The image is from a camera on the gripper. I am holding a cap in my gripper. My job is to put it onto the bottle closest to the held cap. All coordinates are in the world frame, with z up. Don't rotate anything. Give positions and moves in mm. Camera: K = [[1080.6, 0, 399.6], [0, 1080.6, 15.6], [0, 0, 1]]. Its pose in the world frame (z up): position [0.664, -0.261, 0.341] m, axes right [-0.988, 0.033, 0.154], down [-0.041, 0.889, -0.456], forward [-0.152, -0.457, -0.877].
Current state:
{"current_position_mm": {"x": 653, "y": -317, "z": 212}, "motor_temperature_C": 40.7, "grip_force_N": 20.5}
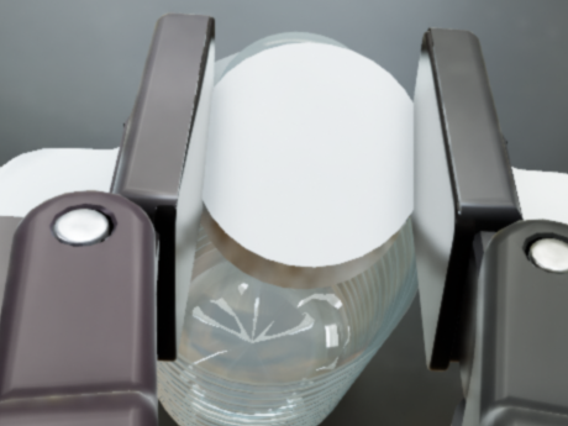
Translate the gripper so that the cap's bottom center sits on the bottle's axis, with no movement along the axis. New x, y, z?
{"x": 653, "y": -331, "z": 212}
